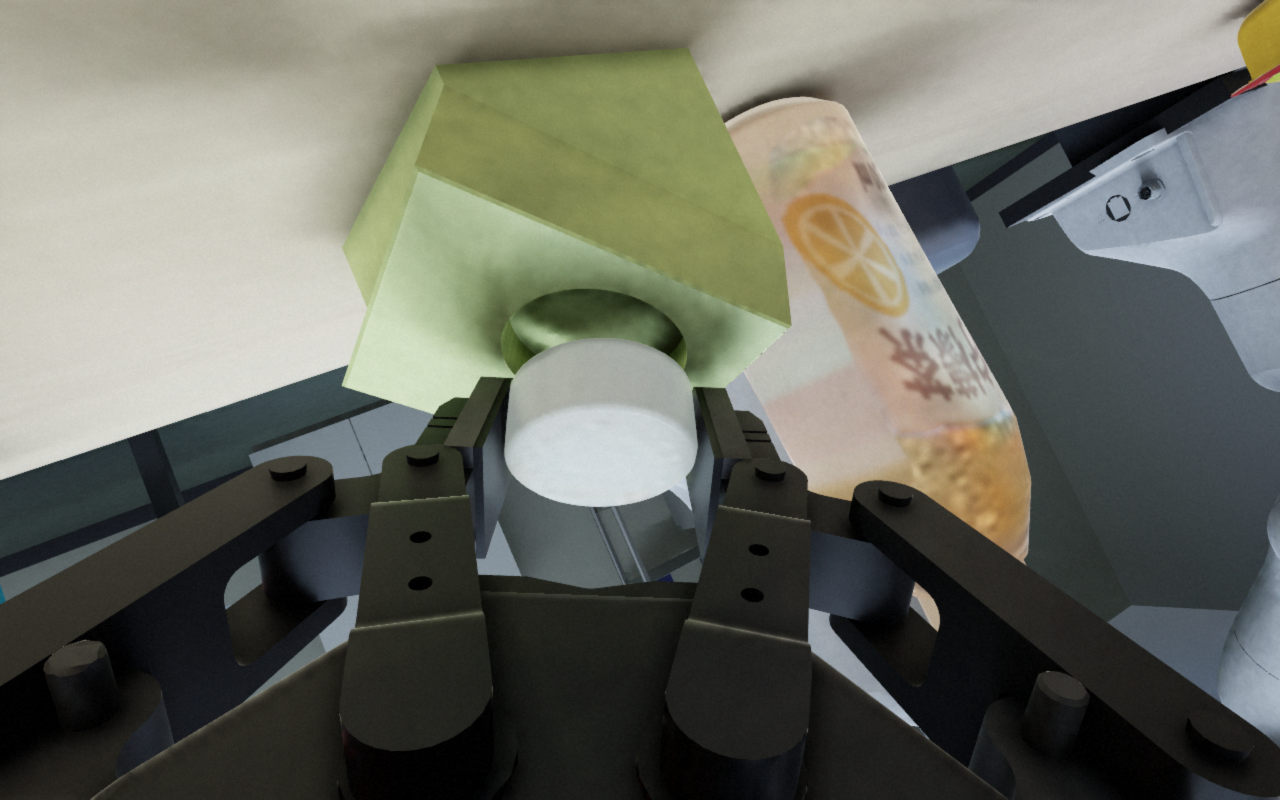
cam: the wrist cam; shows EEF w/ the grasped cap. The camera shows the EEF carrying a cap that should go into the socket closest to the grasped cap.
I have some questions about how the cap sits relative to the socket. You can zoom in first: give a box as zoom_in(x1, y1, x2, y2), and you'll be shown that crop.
zoom_in(510, 260, 880, 630)
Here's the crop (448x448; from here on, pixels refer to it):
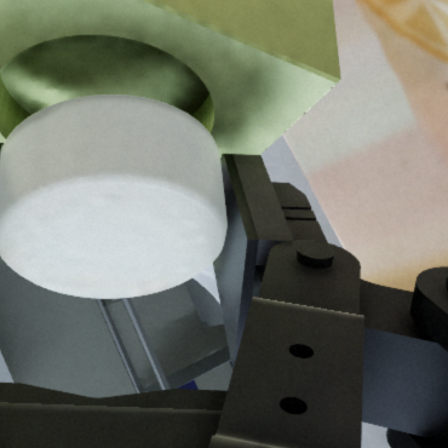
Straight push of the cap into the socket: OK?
No. Swing the cap's back end 5 degrees left, pivoting on its leading end. Shift the cap 2 mm left and 3 mm closer to the camera. Then push it straight in.
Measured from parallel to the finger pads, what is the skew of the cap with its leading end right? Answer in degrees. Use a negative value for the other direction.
-3
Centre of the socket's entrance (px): [101, 114]
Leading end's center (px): [110, 164]
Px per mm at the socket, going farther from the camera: 3.5
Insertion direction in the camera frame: [0.04, -0.81, 0.59]
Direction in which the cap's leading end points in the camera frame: [-0.04, -0.80, 0.59]
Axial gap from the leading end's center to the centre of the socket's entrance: 8 mm
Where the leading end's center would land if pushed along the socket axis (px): [113, 128]
